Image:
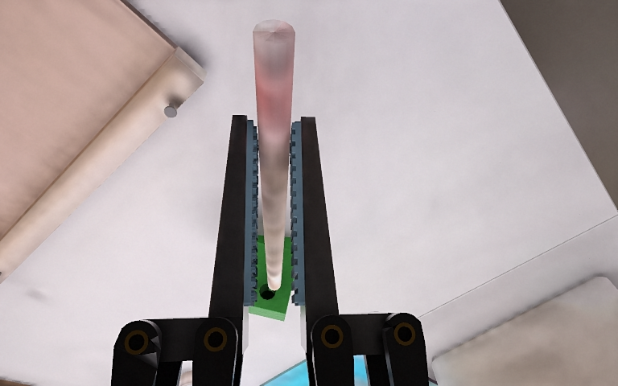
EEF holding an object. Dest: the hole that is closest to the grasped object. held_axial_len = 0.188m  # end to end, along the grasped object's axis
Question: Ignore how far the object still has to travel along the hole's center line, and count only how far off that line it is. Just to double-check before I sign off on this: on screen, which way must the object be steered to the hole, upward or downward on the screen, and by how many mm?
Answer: Downward, 3.1 mm

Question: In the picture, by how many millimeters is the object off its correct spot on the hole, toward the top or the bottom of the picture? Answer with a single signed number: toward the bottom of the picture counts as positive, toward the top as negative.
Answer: -3.1 mm

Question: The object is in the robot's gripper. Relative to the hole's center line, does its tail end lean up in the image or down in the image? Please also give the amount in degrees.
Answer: up, 6°

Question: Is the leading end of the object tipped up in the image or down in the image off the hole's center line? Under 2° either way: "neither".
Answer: down

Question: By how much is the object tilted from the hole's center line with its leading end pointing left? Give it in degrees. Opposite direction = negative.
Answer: -1
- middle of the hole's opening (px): (267, 291)
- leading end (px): (274, 284)
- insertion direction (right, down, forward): [-0.09, 0.45, 0.89]
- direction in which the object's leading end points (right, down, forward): [-0.07, 0.55, 0.83]
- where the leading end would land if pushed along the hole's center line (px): (274, 286)
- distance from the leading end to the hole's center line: 5.4 mm
